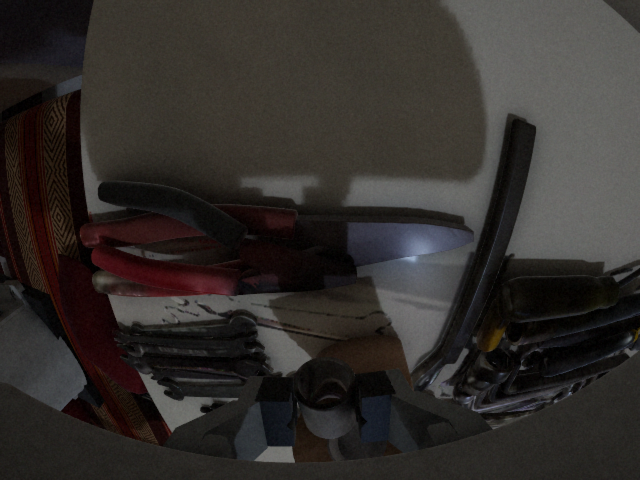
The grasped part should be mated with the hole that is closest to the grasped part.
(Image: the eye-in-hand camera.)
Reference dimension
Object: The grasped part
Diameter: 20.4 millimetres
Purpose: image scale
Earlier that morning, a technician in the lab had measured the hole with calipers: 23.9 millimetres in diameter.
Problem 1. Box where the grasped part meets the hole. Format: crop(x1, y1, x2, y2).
crop(270, 320, 430, 480)
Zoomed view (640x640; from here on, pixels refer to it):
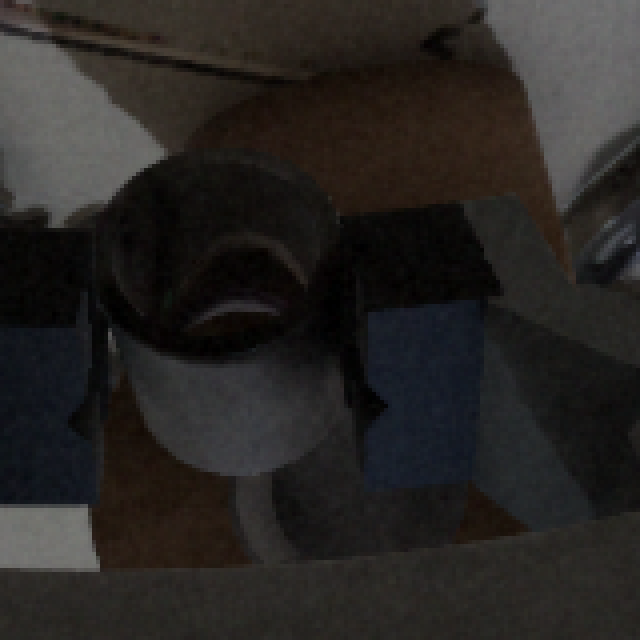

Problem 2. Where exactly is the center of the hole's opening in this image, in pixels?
(345, 491)

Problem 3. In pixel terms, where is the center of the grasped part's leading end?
(242, 383)

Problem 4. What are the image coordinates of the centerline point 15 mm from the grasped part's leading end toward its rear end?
(228, 312)

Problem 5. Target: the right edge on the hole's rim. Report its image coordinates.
(460, 483)

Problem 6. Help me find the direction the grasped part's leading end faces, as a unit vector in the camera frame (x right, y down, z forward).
[0.11, 0.88, 0.47]

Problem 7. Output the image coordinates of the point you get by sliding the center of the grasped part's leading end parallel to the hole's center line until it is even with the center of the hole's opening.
(278, 390)

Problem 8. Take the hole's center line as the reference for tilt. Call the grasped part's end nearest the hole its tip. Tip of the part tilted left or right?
Left

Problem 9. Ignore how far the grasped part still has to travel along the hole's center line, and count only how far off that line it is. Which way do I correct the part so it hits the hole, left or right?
right

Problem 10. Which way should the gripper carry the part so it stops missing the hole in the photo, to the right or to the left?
It should carry it to the right.

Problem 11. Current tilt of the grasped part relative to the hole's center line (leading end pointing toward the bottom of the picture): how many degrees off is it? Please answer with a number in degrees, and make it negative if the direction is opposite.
22

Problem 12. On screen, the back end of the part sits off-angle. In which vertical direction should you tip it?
Down

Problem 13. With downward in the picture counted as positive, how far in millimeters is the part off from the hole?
-11.9 mm
